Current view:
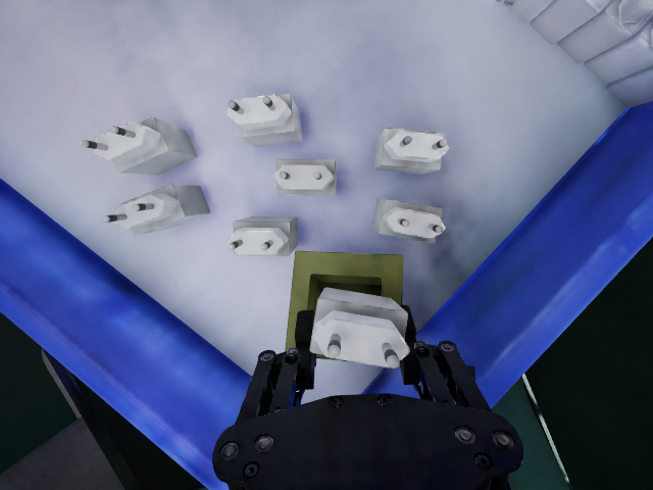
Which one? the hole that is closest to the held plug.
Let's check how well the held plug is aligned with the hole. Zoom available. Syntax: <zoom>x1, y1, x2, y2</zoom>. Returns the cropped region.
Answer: <zoom>260, 200, 440, 380</zoom>
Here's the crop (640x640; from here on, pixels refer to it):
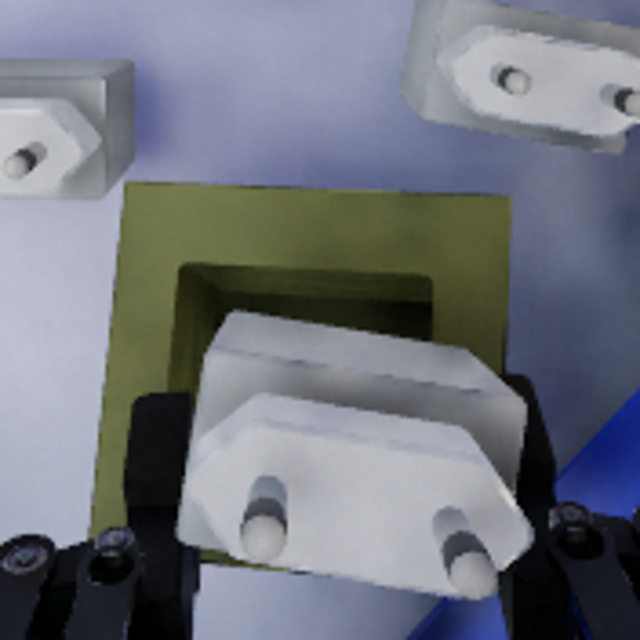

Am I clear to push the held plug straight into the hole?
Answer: No. Swing the held plug's rear end 8° to the left and 12° toward the top of the picture, pivoting on its leading end. Twist it 6° anticlockwise, as seen from its rear end. Move the held plug 7.3 mm to the left and 8.5 mm toward the top of the picture. Then push it straight in.
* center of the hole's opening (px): (297, 353)
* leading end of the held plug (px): (337, 404)
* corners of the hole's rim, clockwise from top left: (178, 262), (434, 275), (426, 452), (162, 431)
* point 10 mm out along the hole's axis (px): (288, 347)

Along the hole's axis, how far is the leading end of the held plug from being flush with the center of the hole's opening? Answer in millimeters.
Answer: Can't tell exactly when looking along the axis: probably 2 to 24 mm. A side view would help.
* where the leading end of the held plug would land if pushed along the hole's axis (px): (344, 407)
